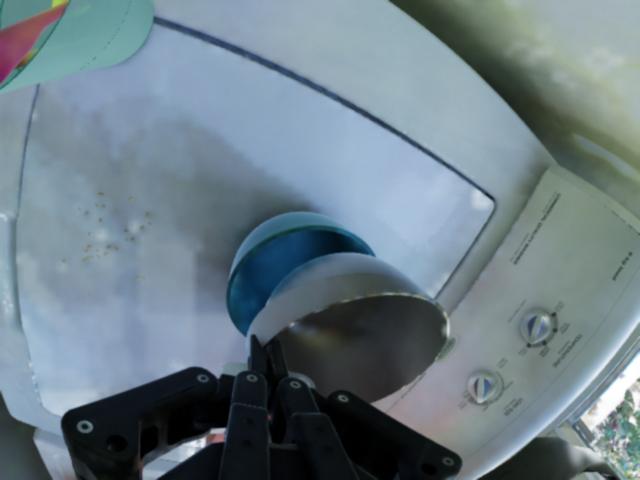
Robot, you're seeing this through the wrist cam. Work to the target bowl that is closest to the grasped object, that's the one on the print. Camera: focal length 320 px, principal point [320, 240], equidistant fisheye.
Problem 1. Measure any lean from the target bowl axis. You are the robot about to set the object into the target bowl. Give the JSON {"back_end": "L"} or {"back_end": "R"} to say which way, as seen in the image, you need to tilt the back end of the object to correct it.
{"back_end": "R"}
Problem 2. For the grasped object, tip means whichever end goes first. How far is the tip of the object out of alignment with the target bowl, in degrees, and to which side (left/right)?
3.5 degrees, right
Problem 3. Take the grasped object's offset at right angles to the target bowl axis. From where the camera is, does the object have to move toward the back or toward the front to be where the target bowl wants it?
back
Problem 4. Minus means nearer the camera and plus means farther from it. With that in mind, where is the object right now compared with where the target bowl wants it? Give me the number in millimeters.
-8 mm
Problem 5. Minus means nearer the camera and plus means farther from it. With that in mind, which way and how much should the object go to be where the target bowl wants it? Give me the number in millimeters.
+8 mm
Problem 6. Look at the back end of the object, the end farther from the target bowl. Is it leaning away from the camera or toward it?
Away
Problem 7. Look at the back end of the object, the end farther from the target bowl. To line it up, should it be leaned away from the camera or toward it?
Toward it
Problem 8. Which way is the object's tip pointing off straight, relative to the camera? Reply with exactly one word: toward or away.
toward
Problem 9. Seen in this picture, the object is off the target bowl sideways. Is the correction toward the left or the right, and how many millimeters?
Toward the left, 16 mm
